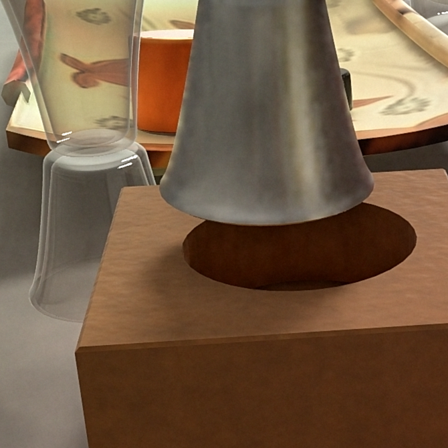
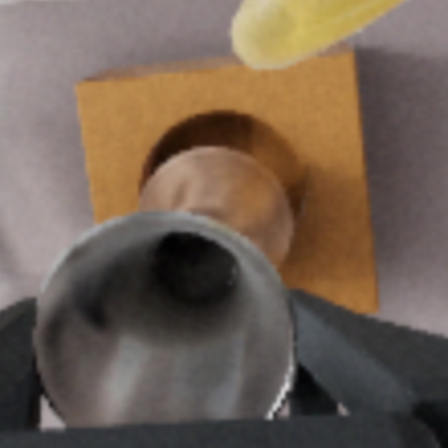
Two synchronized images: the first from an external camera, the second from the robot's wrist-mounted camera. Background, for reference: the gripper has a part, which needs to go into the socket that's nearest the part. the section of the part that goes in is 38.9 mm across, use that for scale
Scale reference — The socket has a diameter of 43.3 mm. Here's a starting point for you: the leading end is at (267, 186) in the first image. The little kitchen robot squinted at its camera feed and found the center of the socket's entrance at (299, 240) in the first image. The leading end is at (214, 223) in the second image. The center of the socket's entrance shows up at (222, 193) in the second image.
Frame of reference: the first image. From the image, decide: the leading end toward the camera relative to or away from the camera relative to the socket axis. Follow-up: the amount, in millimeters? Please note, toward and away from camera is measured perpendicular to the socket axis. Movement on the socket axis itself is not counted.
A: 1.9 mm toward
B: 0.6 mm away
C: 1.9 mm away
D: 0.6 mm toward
C
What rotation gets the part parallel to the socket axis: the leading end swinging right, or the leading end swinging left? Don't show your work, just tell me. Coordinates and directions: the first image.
Right
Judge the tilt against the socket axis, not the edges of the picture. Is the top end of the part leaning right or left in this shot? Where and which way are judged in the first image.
Right.
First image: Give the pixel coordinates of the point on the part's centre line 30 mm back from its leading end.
(262, 23)
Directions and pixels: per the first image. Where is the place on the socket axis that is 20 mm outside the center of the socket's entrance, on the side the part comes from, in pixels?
(293, 136)
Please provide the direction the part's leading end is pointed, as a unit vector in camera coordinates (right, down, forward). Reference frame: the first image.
[0.00, 0.91, 0.42]
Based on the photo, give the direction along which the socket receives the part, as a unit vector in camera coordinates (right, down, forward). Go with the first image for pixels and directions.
[0.03, 0.91, 0.42]
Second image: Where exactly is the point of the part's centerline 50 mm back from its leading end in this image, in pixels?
(191, 278)
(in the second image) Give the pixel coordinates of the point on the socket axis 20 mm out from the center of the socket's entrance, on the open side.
(215, 212)
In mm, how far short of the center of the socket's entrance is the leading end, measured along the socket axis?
10.2 mm
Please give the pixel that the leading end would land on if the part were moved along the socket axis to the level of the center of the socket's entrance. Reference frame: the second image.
(217, 214)
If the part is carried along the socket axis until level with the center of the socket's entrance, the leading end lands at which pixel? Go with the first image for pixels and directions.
(270, 237)
